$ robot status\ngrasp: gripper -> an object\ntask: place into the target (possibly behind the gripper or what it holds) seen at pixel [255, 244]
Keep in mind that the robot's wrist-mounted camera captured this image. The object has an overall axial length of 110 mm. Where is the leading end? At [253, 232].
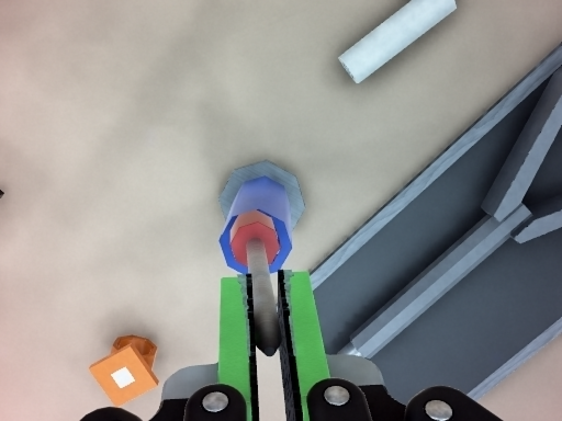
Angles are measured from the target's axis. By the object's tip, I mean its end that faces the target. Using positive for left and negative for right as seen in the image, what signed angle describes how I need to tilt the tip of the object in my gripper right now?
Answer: -5°

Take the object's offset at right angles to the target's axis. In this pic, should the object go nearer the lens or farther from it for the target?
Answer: Farther

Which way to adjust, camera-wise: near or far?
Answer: Far.

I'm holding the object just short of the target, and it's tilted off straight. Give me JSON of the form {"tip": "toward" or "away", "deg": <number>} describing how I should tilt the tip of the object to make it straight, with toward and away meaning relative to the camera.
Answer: {"tip": "toward", "deg": 2}

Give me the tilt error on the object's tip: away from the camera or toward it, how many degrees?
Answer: Away from the camera, 2°
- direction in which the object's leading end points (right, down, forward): [-0.08, -0.22, 0.97]
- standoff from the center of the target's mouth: 1.0 cm
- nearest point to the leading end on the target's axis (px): [254, 251]
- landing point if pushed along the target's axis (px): [254, 225]
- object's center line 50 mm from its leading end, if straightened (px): [245, 273]
